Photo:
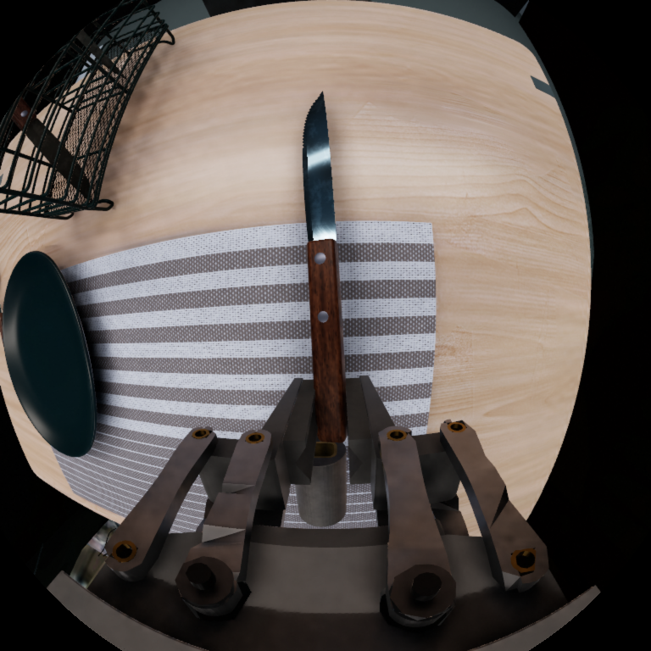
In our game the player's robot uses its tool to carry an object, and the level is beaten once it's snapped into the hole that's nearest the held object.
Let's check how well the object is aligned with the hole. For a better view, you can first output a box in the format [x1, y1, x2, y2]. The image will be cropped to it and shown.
[250, 300, 430, 480]
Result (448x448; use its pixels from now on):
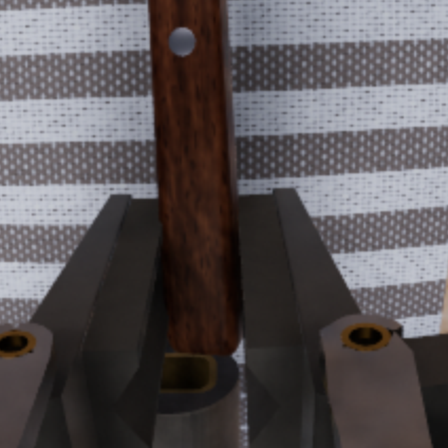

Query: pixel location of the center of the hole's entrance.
(170, 372)

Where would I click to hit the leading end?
(206, 349)

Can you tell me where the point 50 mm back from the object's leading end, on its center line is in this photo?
(193, 108)

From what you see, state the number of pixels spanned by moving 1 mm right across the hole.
4.8

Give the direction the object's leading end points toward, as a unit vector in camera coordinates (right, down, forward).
[0.05, 1.00, 0.01]

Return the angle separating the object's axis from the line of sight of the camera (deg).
64.4°

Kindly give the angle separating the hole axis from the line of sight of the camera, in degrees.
54.6°

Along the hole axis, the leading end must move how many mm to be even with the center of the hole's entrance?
5.6 mm

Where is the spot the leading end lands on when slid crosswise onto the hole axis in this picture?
(169, 351)

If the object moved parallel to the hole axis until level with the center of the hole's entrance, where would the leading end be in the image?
(207, 371)

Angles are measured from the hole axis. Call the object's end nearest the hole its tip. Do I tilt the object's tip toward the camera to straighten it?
No.

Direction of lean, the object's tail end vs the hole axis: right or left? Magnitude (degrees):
Left, 0.8°

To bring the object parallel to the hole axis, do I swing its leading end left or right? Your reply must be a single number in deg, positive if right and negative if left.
-0.8

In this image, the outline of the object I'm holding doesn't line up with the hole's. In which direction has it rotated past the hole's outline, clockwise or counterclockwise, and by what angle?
Clockwise, 13.7°.

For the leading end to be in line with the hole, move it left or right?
Left

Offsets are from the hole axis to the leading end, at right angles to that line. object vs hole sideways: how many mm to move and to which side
7.6 mm, left

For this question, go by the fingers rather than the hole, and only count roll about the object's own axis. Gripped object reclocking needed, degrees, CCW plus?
+13.4°

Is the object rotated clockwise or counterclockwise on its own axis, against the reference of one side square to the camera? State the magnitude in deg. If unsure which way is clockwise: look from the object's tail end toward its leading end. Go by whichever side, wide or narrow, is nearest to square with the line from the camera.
Clockwise, 16.2°
